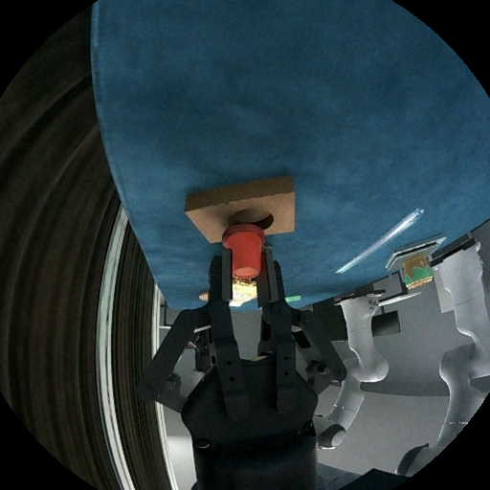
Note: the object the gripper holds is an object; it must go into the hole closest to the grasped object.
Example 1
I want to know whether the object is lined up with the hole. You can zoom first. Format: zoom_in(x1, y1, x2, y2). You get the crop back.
zoom_in(200, 190, 300, 290)
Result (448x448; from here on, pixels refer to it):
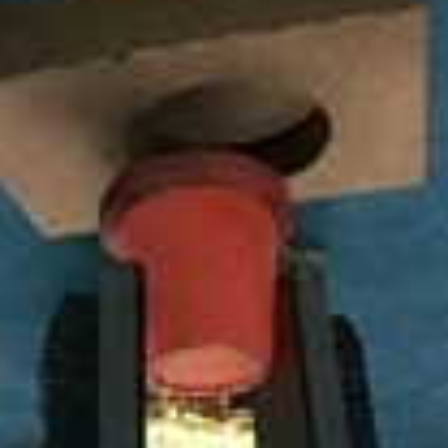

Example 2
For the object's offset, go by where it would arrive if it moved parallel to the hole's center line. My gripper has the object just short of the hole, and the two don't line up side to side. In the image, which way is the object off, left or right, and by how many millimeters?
Left, 6.3 mm

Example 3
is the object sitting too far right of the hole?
no

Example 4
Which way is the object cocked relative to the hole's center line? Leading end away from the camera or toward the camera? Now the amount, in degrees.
6° away

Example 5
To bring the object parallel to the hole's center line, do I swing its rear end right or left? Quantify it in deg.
1° left

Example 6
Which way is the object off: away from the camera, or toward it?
away
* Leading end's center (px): (195, 207)
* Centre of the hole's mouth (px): (228, 141)
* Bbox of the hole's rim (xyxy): [123, 80, 331, 192]
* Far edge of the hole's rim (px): (229, 192)
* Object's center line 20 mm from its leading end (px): (202, 311)
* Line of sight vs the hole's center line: 58°
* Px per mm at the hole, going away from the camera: 3.1
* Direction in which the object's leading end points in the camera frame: [-0.06, -0.85, 0.52]
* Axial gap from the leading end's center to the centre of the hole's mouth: 9.3 mm
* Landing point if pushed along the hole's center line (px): (192, 161)
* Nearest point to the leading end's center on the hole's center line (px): (231, 189)
